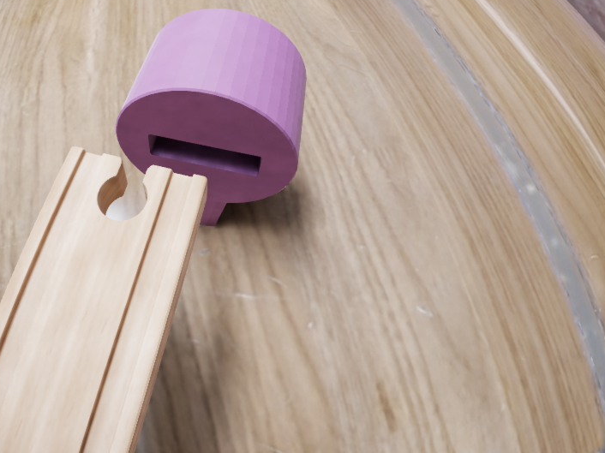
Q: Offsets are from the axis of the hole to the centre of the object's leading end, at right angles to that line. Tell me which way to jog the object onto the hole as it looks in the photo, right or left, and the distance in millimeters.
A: Right, 17 millimeters
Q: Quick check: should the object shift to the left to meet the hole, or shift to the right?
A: It should shift to the right.
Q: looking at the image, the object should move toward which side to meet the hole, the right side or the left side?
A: the right side
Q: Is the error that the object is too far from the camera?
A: No
